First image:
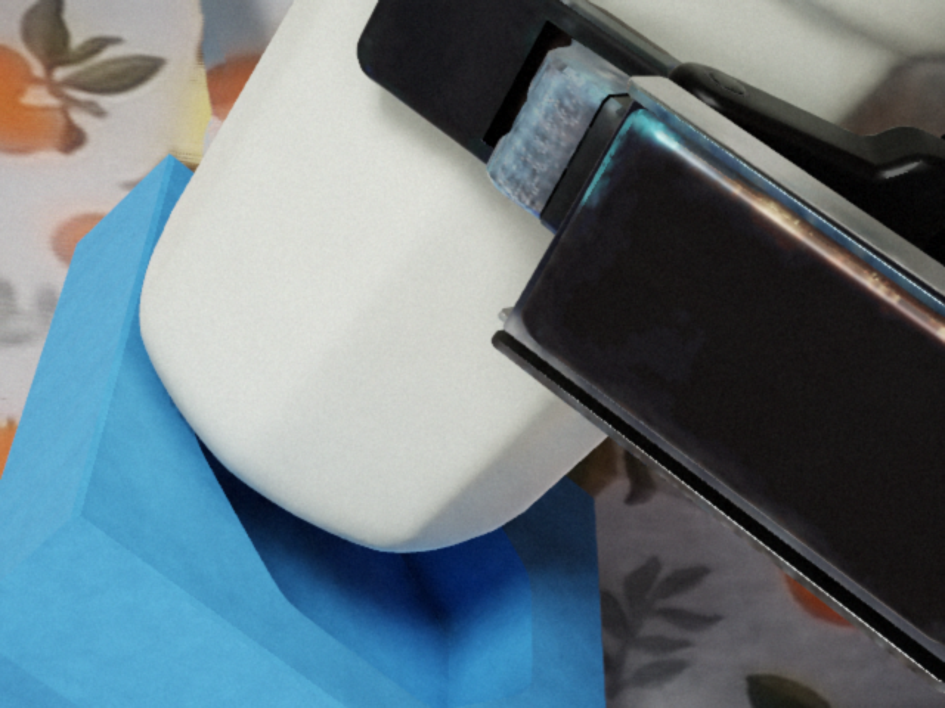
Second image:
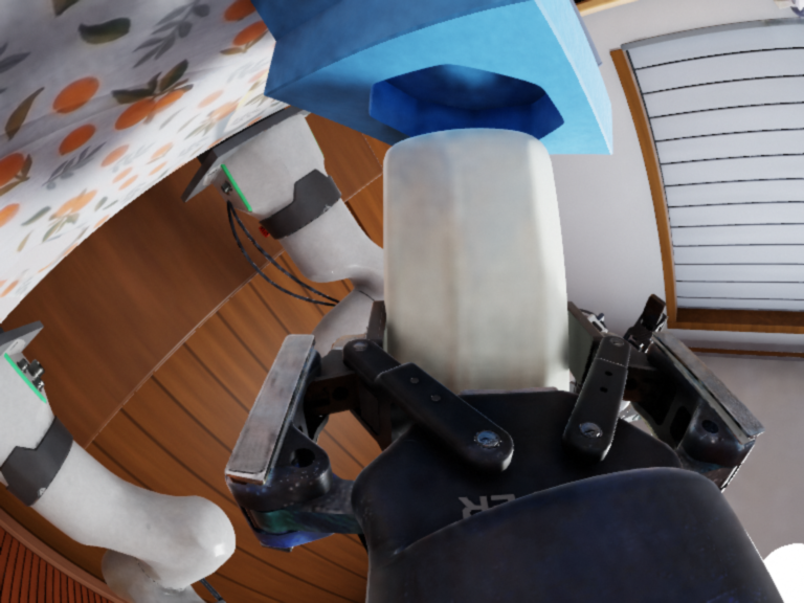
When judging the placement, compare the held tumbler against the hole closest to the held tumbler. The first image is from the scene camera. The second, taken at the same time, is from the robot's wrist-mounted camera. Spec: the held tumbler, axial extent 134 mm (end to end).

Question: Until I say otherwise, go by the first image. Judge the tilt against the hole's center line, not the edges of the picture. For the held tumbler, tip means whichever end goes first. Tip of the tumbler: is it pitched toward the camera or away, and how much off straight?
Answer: Away, 8.3°
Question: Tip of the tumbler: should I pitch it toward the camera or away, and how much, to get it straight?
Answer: Toward, 8.3°
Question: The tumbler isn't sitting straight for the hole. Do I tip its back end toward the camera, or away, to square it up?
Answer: Away
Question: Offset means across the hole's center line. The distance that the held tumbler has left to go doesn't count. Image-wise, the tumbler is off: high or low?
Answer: High
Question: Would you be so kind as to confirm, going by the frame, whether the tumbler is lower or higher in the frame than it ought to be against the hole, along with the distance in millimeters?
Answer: Higher, 19.0 mm
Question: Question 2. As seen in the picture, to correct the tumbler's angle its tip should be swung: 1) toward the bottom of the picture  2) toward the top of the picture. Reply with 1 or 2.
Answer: 2
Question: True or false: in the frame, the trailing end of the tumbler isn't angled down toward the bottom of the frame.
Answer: True
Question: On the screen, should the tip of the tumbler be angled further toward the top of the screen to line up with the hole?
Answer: Yes
